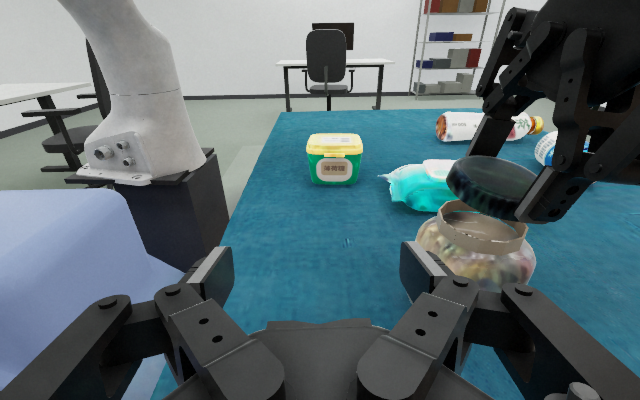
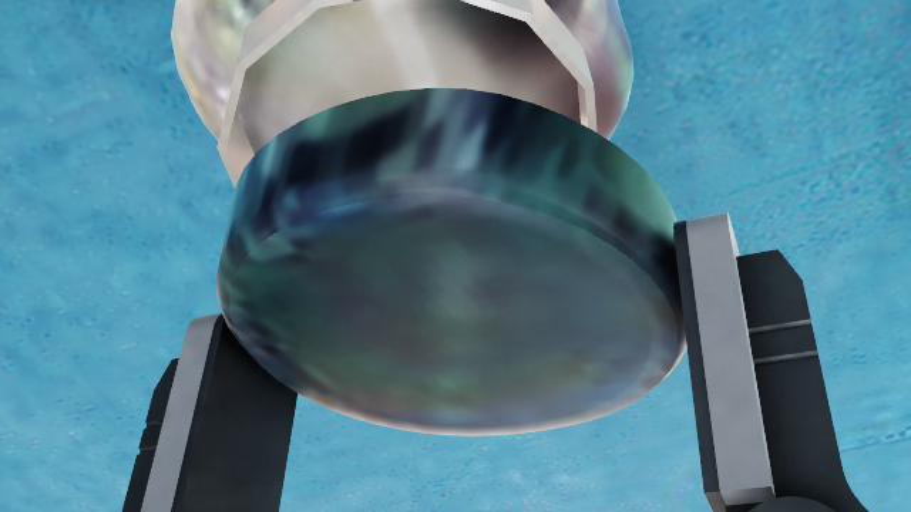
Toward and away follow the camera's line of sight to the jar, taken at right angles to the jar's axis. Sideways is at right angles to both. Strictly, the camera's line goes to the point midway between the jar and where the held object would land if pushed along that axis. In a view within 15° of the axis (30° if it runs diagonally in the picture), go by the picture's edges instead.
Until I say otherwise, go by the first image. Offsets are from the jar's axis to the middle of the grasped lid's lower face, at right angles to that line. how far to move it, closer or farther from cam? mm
closer, 7 mm

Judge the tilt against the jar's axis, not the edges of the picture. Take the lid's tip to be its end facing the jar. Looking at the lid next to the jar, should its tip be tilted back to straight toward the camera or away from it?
Its tip should be tilted back toward the camera.

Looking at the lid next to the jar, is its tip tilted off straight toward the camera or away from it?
Its tip is tilted off away from the camera.

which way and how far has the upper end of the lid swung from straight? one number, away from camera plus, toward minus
-2°

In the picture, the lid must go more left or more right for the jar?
More left

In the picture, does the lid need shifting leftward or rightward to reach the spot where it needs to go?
It needs shifting leftward.

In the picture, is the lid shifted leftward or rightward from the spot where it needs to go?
It's shifted rightward.

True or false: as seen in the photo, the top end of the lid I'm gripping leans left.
False

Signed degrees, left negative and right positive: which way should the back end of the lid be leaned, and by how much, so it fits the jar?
-12°

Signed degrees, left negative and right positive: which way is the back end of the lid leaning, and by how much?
+12°
